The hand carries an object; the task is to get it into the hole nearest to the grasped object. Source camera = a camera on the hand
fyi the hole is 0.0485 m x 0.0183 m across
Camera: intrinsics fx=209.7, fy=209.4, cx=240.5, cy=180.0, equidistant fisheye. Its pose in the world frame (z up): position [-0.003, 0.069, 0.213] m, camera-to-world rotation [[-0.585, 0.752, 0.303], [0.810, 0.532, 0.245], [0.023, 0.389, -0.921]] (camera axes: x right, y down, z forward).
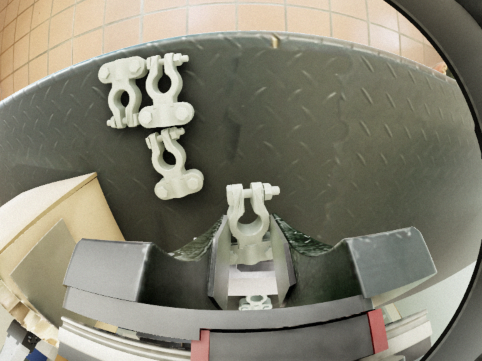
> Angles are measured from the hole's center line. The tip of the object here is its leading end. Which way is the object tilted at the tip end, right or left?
Right
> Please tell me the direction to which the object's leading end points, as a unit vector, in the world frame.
[0.78, 0.63, 0.05]
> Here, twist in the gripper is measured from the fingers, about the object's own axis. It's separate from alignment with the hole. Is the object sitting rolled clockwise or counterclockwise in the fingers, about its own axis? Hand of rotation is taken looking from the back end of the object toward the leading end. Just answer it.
Counterclockwise
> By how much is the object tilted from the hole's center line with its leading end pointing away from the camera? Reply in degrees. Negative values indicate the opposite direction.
-17
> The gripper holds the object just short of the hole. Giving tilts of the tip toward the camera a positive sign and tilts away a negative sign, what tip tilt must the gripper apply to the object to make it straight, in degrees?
-17°
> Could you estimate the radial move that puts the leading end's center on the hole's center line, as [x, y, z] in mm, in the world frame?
[-7.7, 11.3, 0.4]
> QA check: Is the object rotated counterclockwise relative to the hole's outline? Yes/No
Yes
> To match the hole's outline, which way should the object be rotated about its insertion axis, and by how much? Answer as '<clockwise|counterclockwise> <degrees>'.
clockwise 6
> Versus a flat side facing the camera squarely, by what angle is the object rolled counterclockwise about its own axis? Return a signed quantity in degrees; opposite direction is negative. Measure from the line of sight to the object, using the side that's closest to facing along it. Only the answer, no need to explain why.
7
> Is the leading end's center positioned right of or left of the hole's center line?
Left
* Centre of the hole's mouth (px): (266, 261)
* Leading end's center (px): (249, 258)
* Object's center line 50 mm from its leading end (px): (247, 200)
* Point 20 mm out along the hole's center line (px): (269, 247)
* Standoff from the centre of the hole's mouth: 5 mm
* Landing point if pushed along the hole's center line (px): (249, 261)
